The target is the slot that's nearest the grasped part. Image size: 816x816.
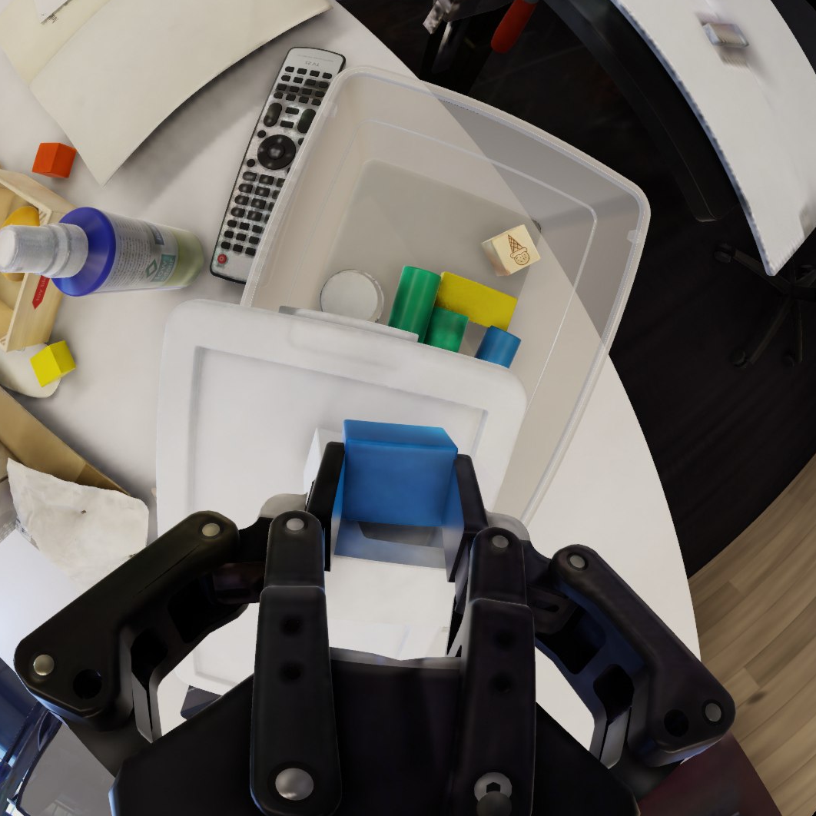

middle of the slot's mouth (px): (405, 529)
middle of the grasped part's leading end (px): (387, 511)
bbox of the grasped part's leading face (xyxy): [336, 494, 442, 527]
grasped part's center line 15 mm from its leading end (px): (393, 473)
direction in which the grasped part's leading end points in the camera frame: [-0.10, 0.94, 0.34]
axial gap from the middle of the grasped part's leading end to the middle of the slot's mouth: 4.9 mm
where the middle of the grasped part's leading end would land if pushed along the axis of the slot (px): (383, 522)
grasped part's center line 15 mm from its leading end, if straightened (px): (402, 474)
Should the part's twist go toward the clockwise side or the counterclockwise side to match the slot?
counterclockwise
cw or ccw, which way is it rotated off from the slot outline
cw
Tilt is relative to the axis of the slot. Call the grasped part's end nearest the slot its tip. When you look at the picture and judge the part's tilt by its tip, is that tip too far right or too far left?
The tip is too far right.
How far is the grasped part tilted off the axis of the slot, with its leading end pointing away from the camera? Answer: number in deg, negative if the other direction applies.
+6.0
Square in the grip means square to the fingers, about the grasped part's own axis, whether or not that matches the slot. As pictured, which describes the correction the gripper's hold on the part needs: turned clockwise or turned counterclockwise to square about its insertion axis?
It needs to be turned clockwise.
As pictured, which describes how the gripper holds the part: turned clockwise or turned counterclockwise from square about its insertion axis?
It's held turned counterclockwise from square.
